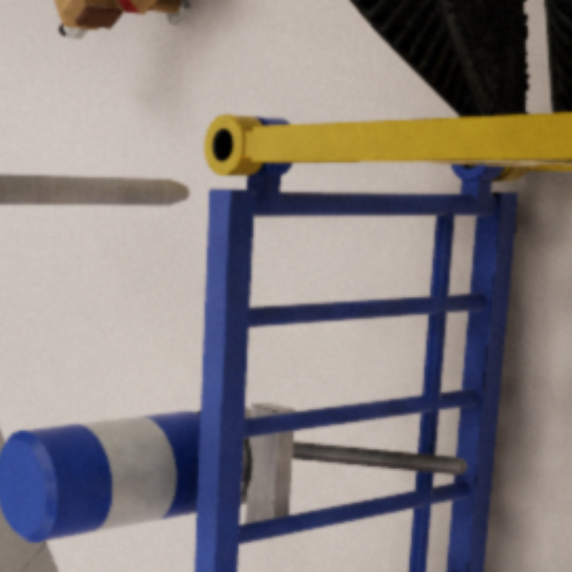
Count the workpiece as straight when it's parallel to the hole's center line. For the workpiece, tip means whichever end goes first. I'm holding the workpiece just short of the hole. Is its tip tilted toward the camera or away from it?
Away from the camera.
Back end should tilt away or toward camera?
away
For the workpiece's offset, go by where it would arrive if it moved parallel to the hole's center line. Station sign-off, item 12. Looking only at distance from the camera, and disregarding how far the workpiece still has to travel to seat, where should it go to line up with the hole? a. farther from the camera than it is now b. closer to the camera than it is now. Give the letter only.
a
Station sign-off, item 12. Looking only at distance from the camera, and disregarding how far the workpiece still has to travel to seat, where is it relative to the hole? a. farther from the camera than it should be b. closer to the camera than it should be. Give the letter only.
b
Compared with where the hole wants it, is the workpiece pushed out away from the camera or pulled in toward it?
Pulled in
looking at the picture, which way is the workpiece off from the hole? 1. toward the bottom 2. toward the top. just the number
1
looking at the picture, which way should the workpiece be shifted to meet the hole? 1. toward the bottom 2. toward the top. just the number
2
